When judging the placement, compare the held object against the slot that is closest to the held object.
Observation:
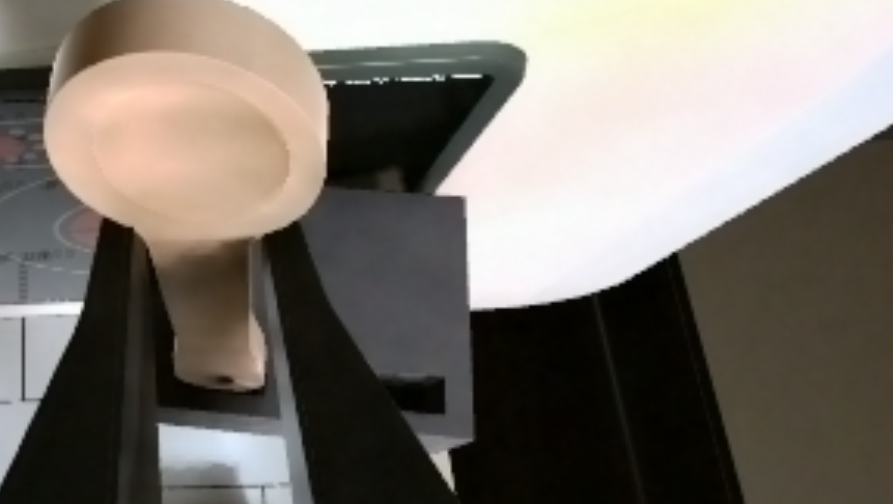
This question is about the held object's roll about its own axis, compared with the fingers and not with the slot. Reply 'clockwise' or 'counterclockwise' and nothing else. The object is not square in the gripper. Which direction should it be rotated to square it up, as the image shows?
counterclockwise

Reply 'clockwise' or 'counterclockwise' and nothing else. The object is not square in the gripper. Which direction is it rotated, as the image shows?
clockwise

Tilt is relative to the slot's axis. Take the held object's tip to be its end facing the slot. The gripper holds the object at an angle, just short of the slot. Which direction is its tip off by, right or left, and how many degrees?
Right, 5 degrees

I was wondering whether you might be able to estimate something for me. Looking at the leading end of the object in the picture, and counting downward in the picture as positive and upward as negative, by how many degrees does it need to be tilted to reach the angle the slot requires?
-4°

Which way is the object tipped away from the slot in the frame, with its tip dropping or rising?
dropping
